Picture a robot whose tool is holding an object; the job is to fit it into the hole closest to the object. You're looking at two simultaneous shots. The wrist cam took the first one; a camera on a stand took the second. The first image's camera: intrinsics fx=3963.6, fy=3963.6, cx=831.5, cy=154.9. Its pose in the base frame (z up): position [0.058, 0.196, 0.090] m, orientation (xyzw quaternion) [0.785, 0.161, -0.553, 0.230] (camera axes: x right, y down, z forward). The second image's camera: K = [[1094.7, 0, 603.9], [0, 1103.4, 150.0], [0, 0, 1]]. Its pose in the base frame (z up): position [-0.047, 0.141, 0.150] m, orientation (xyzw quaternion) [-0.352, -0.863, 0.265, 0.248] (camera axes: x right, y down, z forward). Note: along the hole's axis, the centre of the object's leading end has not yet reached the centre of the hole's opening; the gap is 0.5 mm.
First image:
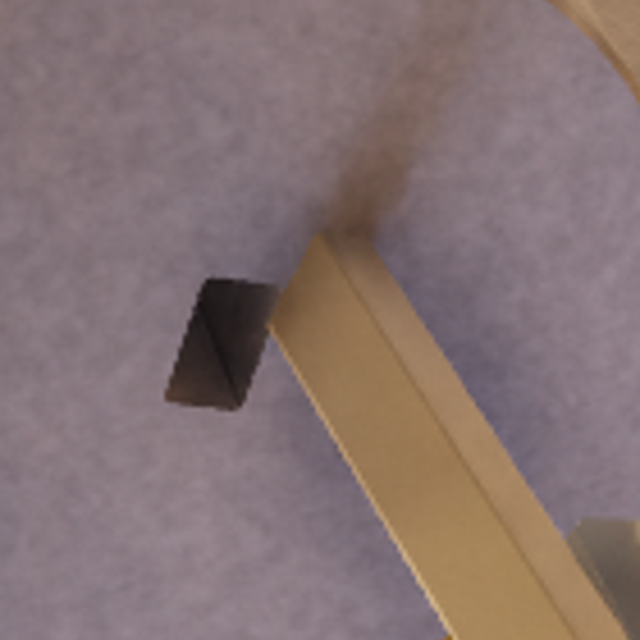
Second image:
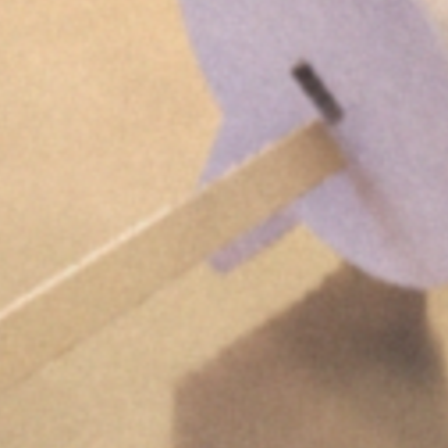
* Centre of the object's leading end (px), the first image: [319, 285]
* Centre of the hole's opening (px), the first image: [223, 344]
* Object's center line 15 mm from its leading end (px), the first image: [432, 457]
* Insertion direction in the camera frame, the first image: [-0.34, -0.51, 0.79]
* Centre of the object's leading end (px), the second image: [329, 142]
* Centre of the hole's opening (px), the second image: [317, 92]
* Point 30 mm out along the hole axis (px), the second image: [33, 253]
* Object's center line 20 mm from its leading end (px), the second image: [158, 256]
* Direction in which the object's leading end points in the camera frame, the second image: [0.66, -0.53, 0.53]
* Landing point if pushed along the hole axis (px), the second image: [332, 140]
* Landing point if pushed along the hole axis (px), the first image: [317, 279]
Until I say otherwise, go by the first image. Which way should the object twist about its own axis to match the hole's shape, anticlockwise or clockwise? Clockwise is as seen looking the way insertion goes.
Anticlockwise
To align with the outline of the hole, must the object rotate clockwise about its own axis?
No
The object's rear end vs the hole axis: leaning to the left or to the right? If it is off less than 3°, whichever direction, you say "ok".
Right
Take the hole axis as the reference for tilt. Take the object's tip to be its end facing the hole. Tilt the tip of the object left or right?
Right
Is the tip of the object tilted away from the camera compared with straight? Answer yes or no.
no
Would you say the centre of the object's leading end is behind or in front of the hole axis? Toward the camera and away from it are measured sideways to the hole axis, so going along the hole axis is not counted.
In front
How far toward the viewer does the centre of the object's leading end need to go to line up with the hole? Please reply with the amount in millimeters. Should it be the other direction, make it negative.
-1.4
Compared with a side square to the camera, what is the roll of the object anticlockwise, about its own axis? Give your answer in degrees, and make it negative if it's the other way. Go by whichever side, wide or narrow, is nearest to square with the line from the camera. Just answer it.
35
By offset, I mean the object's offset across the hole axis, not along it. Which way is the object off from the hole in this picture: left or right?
right
